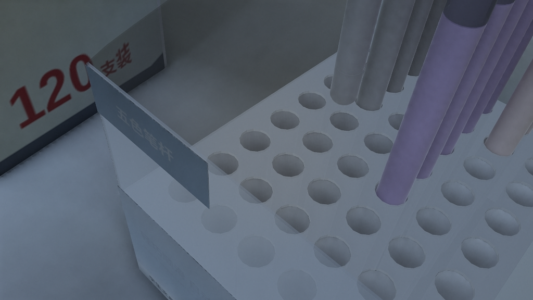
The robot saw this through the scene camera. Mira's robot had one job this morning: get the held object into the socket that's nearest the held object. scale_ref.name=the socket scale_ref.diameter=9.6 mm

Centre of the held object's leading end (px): [342, 97]
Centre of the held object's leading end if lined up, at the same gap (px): [350, 97]
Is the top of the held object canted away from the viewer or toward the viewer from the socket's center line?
Toward
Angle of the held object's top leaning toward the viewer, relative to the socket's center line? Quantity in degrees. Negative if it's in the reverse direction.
6
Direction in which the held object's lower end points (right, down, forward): [-0.03, 0.61, 0.79]
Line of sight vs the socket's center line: 48 deg
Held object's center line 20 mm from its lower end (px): [354, 46]
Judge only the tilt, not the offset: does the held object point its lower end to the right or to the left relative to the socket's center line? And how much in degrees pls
0 deg
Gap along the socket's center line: 10 mm
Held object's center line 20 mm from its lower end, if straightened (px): [355, 42]
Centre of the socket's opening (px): [344, 120]
